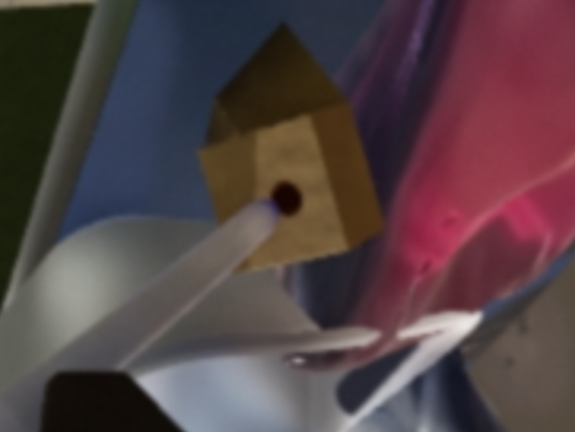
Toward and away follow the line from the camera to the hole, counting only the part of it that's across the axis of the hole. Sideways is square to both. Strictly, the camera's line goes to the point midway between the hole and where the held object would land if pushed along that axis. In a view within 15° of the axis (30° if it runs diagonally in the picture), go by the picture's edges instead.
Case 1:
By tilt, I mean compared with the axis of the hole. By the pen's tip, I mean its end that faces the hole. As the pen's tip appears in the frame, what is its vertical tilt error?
Tip tilted up
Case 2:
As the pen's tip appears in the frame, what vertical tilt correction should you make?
Tip tilted down
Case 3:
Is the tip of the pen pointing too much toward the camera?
No
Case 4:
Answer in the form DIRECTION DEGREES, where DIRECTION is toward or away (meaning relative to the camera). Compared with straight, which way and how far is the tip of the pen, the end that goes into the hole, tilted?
away 5
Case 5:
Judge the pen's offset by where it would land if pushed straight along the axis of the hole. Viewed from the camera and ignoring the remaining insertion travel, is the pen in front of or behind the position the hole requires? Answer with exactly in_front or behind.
in_front
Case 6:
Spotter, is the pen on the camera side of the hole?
Yes
